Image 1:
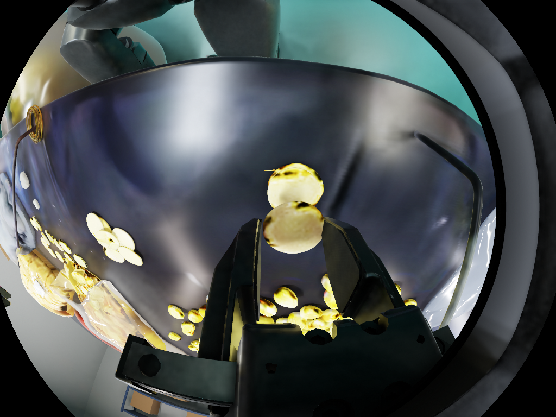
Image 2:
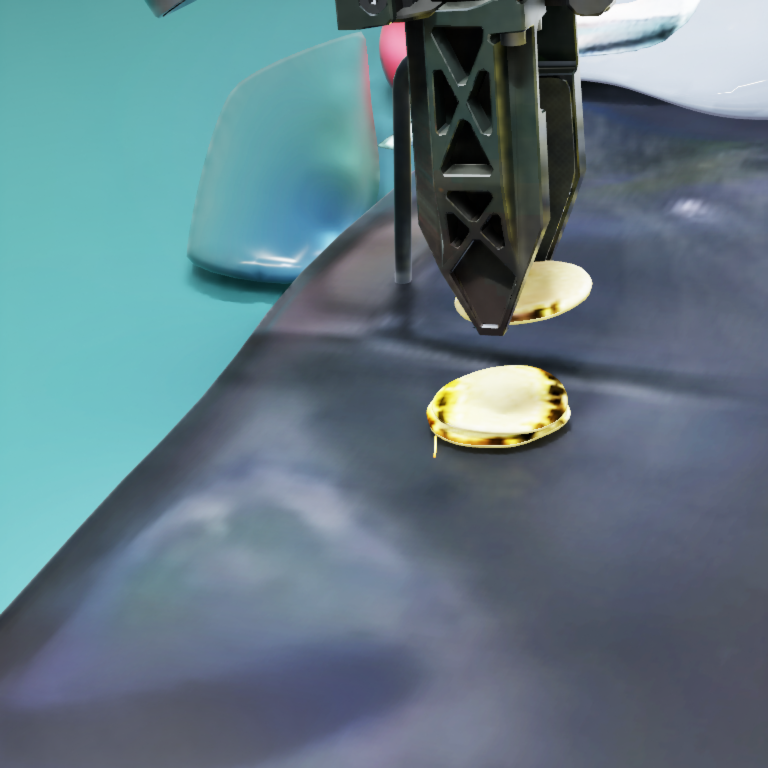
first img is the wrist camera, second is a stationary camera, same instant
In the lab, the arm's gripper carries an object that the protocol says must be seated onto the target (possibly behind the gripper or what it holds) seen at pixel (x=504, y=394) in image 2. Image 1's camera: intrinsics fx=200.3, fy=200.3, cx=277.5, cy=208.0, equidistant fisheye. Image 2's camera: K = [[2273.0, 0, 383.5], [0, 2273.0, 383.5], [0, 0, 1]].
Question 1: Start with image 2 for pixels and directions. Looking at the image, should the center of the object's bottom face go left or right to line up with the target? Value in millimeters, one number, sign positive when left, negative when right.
+6.0

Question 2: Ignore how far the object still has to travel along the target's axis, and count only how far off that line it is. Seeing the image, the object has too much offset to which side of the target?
The right

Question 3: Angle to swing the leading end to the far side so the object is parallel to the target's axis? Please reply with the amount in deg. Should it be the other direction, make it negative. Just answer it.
+1

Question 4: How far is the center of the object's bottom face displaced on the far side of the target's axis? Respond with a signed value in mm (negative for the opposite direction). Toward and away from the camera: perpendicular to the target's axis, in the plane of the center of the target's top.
-1.3

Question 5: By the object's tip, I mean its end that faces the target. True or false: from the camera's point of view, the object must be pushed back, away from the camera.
True

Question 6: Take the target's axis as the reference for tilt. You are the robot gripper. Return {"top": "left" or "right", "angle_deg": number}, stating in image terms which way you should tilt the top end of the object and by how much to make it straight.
{"top": "right", "angle_deg": 7}

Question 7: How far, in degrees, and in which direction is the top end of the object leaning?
7° to the left

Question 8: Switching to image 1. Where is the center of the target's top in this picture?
(293, 195)

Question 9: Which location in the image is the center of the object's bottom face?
(294, 227)

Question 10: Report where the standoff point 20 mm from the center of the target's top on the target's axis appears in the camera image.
(294, 212)

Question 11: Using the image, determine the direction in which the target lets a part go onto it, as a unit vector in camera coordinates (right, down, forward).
[0.05, -0.54, 0.84]

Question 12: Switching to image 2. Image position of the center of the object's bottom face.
(524, 299)

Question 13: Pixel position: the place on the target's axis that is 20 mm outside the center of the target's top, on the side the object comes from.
(500, 319)

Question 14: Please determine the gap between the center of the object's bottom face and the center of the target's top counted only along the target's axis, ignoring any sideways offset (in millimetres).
25.5 mm

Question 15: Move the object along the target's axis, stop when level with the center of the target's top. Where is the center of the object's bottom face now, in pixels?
(529, 395)

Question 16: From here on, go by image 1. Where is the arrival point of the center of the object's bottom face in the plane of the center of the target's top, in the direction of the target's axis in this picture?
(293, 203)

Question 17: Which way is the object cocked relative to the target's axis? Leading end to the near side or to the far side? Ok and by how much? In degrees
far side, 7 degrees

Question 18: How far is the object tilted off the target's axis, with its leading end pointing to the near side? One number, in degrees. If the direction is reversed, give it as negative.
-7
